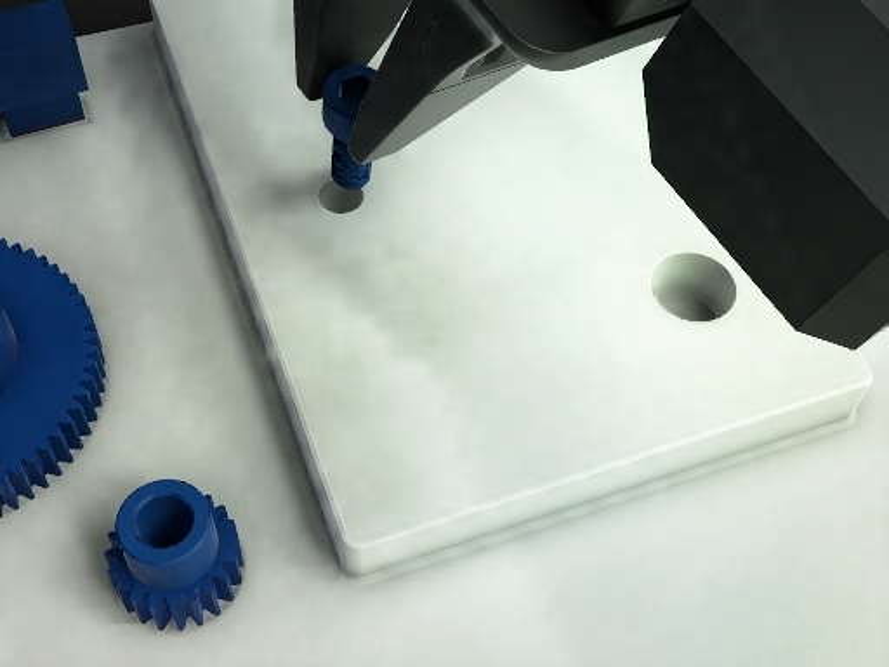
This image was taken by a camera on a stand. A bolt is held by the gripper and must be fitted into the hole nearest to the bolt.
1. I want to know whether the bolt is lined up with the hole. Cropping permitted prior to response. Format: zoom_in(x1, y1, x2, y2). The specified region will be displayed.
zoom_in(260, 50, 460, 250)
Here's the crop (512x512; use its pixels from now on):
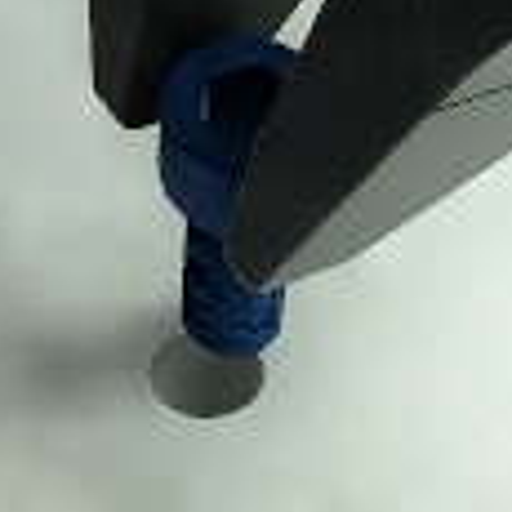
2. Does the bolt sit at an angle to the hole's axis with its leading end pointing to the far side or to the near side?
far side
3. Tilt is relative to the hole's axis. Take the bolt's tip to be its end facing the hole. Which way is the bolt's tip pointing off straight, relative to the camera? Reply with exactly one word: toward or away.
away
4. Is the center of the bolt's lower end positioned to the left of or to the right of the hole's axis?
right
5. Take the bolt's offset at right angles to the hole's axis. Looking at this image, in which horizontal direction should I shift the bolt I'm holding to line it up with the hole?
To the left.
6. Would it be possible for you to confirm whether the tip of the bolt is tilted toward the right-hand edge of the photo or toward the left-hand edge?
It is tilted toward the left-hand edge.
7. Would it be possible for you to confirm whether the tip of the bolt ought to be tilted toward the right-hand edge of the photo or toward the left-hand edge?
It ought to be tilted toward the right-hand edge.
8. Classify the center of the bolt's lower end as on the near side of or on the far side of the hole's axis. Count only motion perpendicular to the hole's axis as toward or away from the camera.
far side
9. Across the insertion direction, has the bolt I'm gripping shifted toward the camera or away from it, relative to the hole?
It has shifted away from the camera.
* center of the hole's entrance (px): (206, 372)
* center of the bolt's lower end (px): (231, 316)
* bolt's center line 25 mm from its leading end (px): (247, 133)
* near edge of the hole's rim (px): (207, 416)
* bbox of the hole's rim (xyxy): [149, 329, 263, 416]
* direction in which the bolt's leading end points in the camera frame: [-0.11, 0.42, 0.90]
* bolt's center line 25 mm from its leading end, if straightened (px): (226, 88)
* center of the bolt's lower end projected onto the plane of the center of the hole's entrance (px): (231, 337)
